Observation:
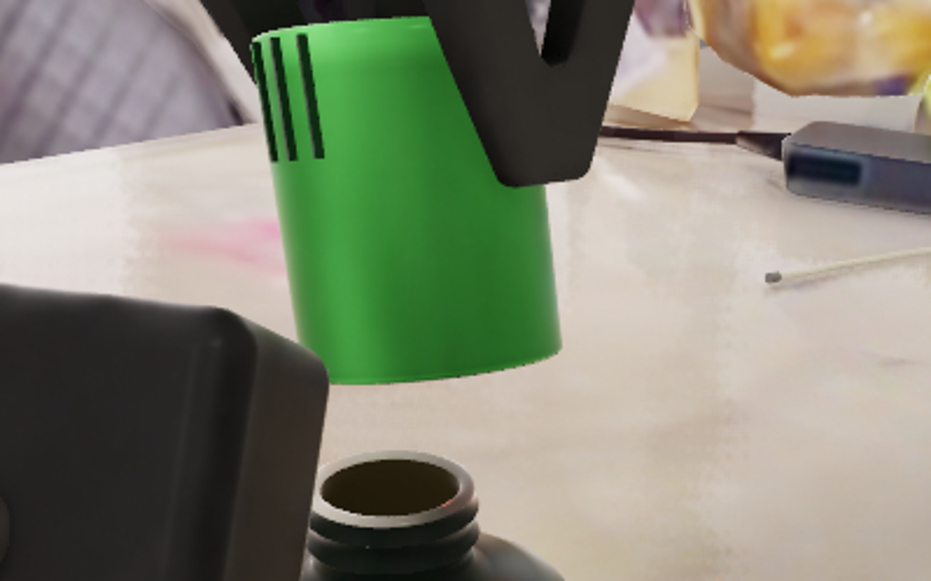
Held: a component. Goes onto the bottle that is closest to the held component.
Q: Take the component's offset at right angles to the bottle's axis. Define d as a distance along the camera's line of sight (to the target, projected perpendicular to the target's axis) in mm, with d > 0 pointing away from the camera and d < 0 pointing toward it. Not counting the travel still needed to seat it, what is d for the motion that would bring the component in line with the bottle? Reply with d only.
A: 4.2

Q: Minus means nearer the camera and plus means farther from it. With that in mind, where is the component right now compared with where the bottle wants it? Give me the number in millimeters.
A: -4.2 mm

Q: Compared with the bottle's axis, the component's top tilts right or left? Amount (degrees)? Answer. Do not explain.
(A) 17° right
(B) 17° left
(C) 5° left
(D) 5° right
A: C

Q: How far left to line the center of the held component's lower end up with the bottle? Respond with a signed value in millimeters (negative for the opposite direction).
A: +7.1

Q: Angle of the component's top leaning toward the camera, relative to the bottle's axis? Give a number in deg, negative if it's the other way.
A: -14

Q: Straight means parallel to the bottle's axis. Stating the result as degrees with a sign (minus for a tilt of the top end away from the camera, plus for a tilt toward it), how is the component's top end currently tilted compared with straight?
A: -14°

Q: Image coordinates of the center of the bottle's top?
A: (390, 482)

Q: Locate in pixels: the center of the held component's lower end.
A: (435, 361)

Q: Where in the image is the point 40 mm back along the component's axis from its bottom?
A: (396, 70)

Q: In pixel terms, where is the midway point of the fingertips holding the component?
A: (449, 187)

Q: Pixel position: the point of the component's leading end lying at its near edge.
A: (435, 381)

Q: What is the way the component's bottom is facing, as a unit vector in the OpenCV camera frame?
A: [0.07, 0.96, 0.26]

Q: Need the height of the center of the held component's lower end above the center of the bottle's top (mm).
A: 21.1 mm

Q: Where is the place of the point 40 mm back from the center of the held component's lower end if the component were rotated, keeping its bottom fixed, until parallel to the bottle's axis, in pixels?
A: (426, 74)

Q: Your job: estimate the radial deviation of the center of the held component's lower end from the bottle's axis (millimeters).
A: 8.2 mm
